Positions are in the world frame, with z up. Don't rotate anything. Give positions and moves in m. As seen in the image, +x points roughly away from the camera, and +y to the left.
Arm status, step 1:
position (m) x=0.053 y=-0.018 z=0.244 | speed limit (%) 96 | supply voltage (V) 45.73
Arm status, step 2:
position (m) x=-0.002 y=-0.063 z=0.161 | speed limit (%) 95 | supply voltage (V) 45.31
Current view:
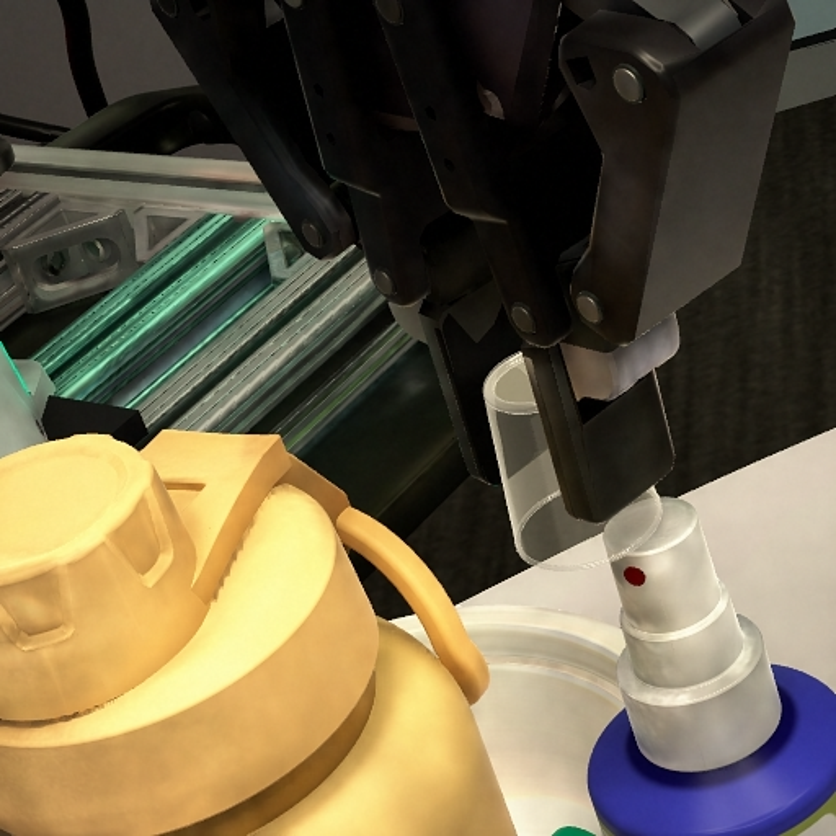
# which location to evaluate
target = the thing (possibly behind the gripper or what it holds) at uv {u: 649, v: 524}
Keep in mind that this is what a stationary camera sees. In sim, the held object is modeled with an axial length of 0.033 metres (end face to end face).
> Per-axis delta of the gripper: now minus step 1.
x=-0.055 y=-0.045 z=-0.083
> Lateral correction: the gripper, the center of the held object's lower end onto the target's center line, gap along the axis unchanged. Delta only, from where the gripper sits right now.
x=-0.003 y=-0.011 z=0.000
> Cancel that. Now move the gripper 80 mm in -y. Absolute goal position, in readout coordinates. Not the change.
x=-0.002 y=-0.143 z=0.161
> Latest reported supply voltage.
45.31 V
